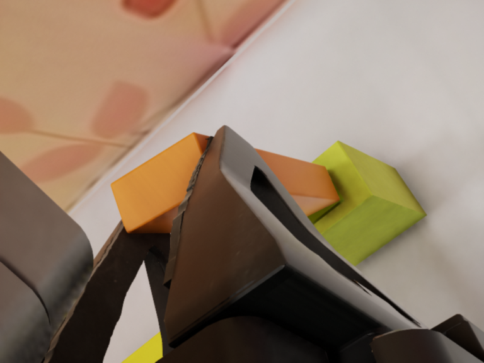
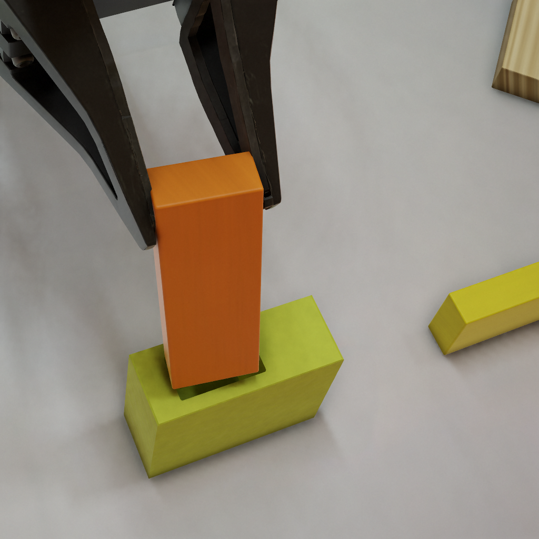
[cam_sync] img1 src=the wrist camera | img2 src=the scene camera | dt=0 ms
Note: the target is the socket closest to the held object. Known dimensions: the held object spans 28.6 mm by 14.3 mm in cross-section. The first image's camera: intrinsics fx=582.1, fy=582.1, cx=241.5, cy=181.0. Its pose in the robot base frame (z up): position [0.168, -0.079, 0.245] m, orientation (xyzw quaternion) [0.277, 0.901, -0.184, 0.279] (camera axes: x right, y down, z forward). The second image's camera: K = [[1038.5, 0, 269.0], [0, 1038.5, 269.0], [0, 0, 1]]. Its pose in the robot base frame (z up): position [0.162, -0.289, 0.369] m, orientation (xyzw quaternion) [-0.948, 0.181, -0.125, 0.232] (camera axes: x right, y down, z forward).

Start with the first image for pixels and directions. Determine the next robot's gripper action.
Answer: Swing the held object's tail end 4° up in the image and 10° away from the camera, pivoting on its leading end. Turn it 10° counterclockwise, as seen from its tail end. Move the held object 2.4 mm down in the image. Then push it straight in.

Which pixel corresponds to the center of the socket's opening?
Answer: (304, 207)

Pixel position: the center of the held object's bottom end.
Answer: (300, 199)

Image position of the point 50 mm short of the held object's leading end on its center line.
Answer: (235, 192)

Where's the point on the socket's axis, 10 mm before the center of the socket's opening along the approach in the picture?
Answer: (290, 203)

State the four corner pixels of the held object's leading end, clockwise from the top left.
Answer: (262, 198), (325, 165), (340, 200), (276, 232)

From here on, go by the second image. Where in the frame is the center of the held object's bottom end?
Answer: (211, 363)

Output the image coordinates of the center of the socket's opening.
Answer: (215, 364)

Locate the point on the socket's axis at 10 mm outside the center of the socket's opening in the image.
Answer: (218, 351)

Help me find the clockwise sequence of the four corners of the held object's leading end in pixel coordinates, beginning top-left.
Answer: (164, 353), (248, 336), (259, 372), (172, 390)

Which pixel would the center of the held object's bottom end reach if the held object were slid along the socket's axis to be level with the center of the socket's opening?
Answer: (209, 369)

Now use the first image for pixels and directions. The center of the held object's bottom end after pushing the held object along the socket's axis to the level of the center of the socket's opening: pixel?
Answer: (307, 201)

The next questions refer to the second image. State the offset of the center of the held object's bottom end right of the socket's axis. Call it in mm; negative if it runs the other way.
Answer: -1.2
